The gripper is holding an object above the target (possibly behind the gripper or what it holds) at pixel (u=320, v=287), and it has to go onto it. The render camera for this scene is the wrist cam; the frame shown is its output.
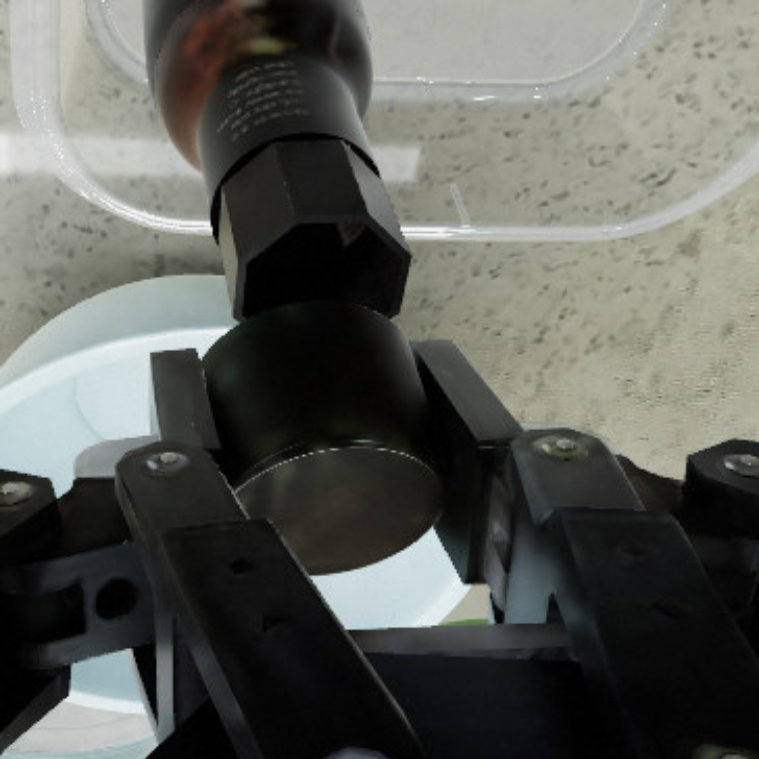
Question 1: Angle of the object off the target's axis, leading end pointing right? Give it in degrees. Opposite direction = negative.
1
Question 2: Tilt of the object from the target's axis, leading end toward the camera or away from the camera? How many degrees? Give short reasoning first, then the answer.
Leading end at x=300, y=378
20 mm back along its center line: x=322, y=482
If it were straight, that would be at x=323, y=473
The difference has a component of 9.5 px away from the camera
At about 4.7 px/mm, that's 9.5 / 4.7 = 2.0 mm
Its tail end leans asin(2.0 / 20) = 6° that way, so its leading end points toward the camera
So: toward, 6°
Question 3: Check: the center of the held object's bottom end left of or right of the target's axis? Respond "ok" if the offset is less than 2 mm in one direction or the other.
left
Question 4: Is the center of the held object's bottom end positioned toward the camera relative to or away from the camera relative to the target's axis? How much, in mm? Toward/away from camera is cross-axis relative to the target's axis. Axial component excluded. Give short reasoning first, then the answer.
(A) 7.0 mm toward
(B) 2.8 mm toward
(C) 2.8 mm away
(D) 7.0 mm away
Leading end at x=300, y=378, target at x=320, y=287
Gap along the axis ≈ 11.6 mm
Pushed straight on, it lands at x=288, y=331
Its miss has a component of 33.8 px away from the camera
Scale that way ≈ 4.81 px/mm
Offset = 33.8 / 4.81 = 7.0 mm
So: D
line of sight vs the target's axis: 39°
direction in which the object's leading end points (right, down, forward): [-0.05, -0.75, 0.66]
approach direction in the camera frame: [-0.04, -0.68, 0.73]
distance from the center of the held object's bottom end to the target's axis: 9.6 mm
